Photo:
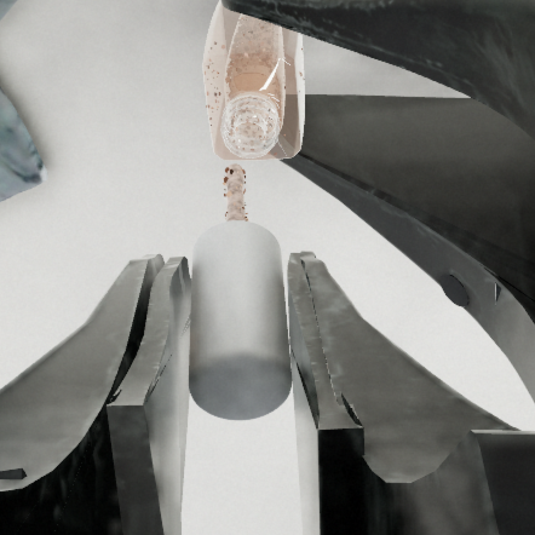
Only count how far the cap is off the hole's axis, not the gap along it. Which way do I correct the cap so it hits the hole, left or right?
right
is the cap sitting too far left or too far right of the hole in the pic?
too far left
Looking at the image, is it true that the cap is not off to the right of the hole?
Yes
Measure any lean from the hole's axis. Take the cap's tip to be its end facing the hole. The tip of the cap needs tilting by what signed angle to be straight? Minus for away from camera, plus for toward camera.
-2°
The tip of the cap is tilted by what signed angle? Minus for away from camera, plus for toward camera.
+2°
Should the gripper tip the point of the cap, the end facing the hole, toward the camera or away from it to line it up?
Away from it
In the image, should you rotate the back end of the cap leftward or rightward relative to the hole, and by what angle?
Leftward, 7°
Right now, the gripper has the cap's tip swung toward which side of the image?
Left
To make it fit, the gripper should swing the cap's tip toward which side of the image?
Right
